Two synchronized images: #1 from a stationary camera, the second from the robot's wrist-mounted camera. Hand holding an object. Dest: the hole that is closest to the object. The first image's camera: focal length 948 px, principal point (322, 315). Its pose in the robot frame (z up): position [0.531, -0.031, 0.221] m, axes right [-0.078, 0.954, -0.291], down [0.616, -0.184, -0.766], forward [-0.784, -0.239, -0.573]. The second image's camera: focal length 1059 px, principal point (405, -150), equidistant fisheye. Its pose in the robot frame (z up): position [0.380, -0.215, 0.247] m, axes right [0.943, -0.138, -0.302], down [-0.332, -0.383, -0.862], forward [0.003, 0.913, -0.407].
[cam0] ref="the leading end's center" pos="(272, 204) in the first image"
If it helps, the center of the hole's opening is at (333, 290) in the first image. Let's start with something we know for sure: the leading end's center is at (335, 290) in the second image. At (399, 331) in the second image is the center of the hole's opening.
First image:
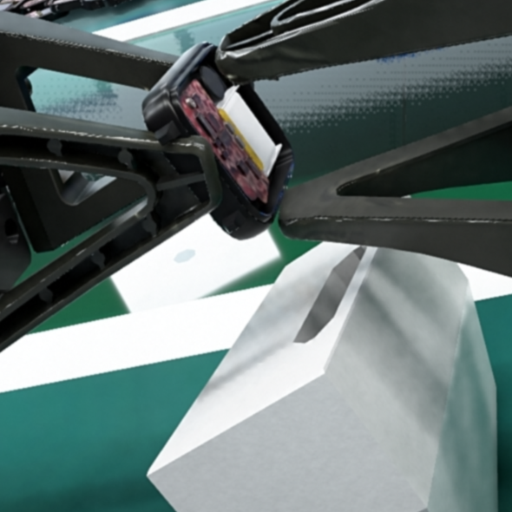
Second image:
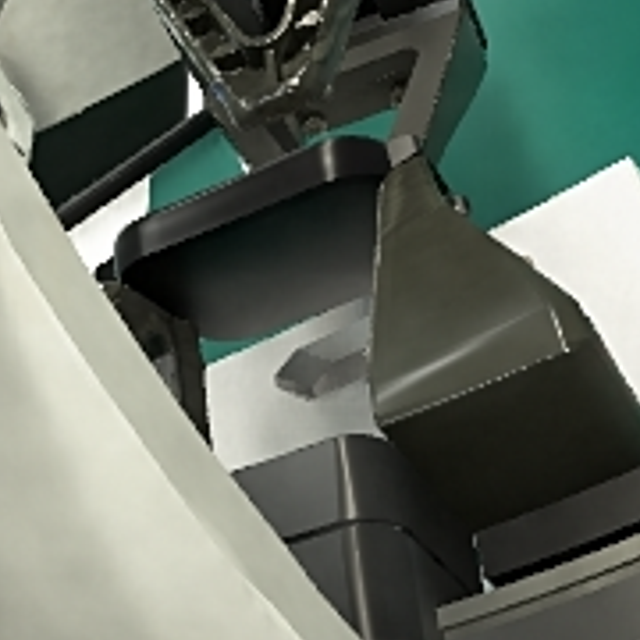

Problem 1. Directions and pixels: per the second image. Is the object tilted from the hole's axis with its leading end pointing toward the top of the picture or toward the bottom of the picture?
Down

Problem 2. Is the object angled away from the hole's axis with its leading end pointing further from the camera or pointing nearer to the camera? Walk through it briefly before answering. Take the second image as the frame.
Leading end at (335, 290)
30 mm back along its center line: (250, 221)
If it were straight, that would be at (229, 243)
The difference has a component of 9.5 px nearer to the camera
At about 5.23 px/mm, that's 9.5 / 5.23 = 1.8 mm
Its tail end leans asin(1.8 / 30) = 3° that way, so its leading end points further from the camera
So: Further

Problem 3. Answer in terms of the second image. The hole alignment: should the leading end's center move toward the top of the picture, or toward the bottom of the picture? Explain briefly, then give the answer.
Leading end at (335, 290), hole at (399, 331)
Gap along the axis ≈ 25.4 mm
Pushed straight in, it lands at (406, 319)
Its miss has a component of 13.5 px toward the top of the picture
Scale that way ≈ 5.21 px/mm
Offset = 13.5 / 5.21 = 2.6 mm
So: Down
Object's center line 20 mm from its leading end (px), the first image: (220, 133)
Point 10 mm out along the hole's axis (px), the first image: (308, 257)
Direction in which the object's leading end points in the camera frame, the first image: [0.56, 0.74, 0.37]
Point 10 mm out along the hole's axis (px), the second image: (373, 321)
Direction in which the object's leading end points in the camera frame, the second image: [0.36, 0.65, 0.67]
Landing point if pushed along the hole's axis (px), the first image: (336, 290)
